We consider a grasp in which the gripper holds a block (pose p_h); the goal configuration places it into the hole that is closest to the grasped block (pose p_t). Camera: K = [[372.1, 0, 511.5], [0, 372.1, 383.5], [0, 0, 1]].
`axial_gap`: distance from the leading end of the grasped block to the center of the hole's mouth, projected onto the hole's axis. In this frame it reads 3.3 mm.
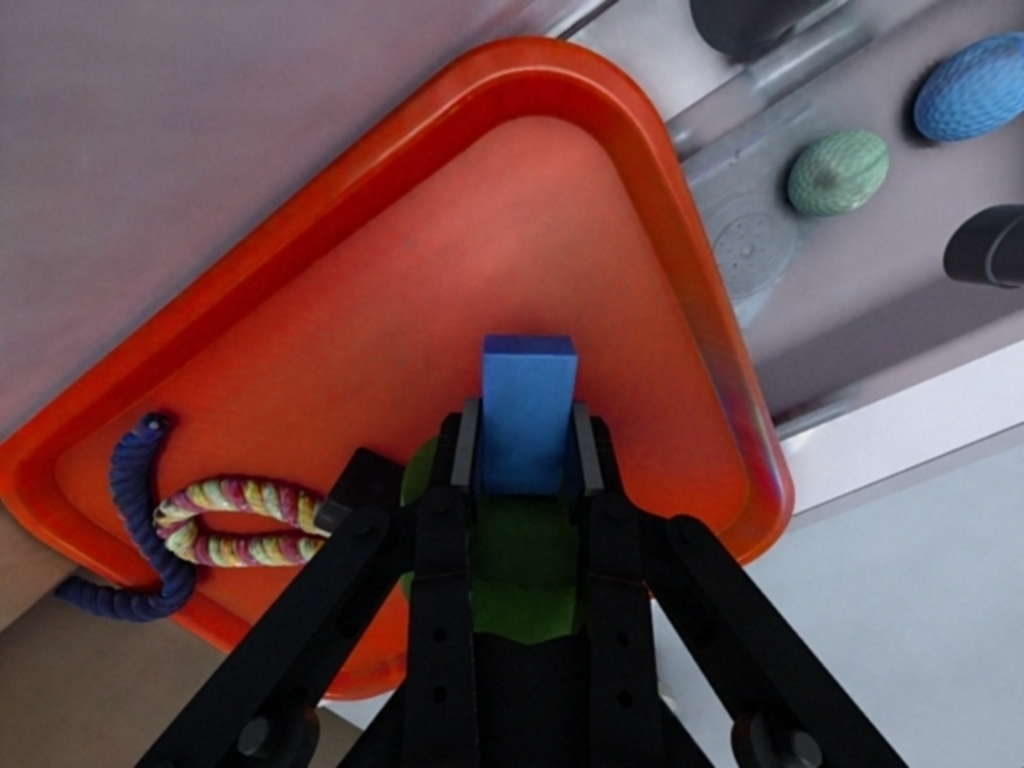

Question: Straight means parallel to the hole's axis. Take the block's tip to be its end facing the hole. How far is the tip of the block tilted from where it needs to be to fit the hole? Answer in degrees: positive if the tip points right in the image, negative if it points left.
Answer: +8°
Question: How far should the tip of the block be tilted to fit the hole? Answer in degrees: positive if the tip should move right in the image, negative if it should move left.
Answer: -8°
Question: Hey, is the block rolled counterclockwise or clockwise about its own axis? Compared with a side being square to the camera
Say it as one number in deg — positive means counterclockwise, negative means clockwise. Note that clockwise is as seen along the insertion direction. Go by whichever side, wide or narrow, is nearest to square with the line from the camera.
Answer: 3
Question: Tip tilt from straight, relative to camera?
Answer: 6° away from the camera.
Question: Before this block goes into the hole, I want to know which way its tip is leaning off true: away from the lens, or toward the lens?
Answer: Away from the lens
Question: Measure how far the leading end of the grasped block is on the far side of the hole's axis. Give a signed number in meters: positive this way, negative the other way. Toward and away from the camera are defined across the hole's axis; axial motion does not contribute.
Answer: -0.0025
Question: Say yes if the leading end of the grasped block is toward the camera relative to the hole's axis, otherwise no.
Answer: Yes
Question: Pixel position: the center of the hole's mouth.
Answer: (518, 483)
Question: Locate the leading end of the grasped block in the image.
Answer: (520, 481)
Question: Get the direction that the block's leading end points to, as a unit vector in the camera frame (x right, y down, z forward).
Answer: [-0.03, 0.86, 0.51]
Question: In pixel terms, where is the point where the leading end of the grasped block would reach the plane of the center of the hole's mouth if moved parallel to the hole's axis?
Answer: (519, 487)
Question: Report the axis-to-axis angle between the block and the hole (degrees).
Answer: 10°
